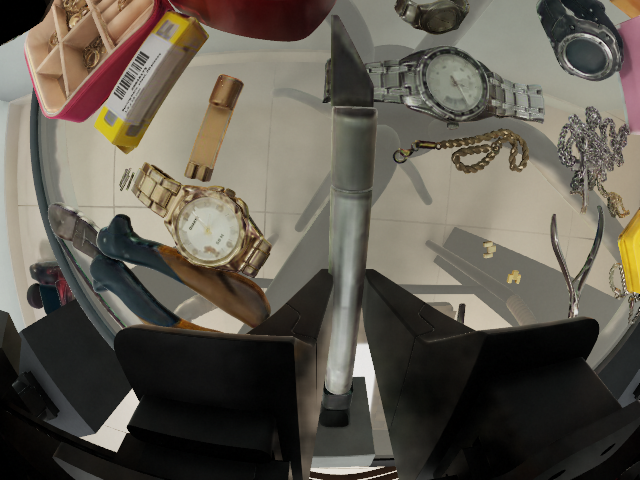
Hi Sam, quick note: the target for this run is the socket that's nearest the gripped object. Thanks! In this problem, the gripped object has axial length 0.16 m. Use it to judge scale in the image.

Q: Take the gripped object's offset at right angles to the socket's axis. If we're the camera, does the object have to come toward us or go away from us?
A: away from us
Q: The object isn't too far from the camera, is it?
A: No, it isn't.
